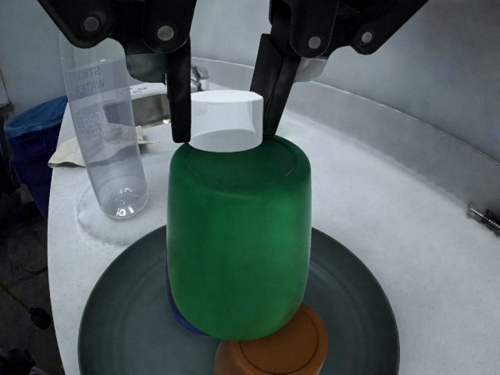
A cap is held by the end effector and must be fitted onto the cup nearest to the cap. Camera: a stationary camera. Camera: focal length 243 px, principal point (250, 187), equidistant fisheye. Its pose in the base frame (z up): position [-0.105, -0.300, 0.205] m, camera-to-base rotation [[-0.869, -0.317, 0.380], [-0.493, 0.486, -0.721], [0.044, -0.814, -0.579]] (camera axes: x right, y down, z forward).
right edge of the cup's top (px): (309, 156)

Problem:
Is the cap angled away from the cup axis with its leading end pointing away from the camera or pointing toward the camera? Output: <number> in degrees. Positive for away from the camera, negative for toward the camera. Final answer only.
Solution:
-5

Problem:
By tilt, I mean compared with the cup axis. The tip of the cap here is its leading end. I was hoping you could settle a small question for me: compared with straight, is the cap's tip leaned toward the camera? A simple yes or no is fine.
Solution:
Yes

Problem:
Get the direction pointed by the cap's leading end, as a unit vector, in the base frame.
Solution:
[-0.05, 0.08, -1.00]
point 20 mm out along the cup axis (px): (242, 101)

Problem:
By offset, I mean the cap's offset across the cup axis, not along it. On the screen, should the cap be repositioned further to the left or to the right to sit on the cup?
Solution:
It should be repositioned further to the right.

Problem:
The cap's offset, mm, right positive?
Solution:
-6 mm
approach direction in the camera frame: [-0.04, 0.81, 0.58]

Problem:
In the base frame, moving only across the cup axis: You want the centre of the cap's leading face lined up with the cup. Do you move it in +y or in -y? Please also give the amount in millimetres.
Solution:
+y, 6 mm

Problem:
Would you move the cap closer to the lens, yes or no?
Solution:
Yes

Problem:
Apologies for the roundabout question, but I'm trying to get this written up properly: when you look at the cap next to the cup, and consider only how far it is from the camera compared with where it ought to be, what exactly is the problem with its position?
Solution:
It's too far from the camera
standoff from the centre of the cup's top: 2 mm
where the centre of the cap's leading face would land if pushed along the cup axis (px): (225, 142)

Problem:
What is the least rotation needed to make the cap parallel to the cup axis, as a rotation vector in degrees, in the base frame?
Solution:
[-5, -3, 0]
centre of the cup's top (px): (240, 155)
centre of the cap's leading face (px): (225, 138)
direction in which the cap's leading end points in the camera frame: [-0.04, 0.87, 0.50]
